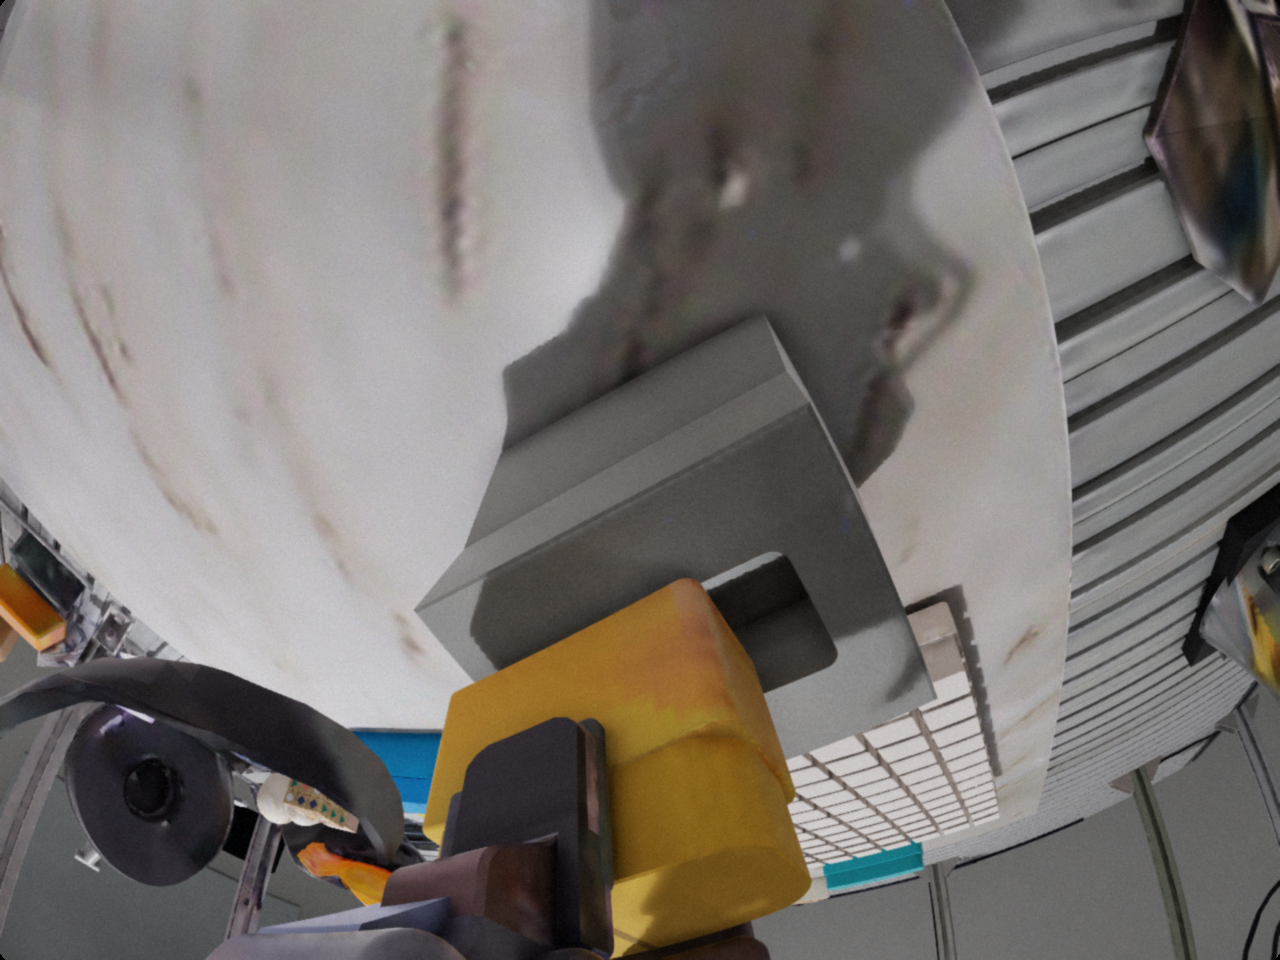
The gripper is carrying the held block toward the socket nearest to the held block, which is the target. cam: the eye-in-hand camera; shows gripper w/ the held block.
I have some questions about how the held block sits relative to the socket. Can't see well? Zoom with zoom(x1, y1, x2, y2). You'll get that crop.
zoom(330, 320, 970, 960)
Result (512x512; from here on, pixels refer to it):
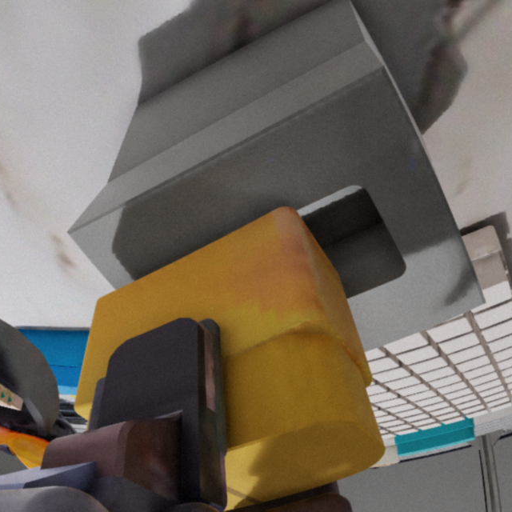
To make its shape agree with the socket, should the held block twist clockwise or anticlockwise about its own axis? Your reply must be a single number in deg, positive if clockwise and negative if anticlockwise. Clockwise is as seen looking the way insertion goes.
-1.2
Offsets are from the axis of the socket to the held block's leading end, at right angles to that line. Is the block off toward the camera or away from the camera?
away from the camera
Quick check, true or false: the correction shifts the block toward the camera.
True
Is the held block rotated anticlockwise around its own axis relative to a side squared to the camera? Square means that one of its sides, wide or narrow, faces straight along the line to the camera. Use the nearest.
yes
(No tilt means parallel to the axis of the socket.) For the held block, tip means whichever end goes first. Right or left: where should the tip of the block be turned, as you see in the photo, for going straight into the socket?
right
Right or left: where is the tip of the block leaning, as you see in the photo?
left
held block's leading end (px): (215, 294)
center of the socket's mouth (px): (279, 275)
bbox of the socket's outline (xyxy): [154, 180, 410, 342]
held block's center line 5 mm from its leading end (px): (215, 307)
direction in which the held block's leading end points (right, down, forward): [-0.08, -0.38, 0.92]
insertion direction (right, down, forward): [0.13, -0.36, 0.92]
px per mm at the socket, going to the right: 3.5
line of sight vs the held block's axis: 44.2°
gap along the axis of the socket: 7.5 mm
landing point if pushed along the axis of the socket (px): (219, 277)
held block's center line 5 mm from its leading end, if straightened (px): (211, 307)
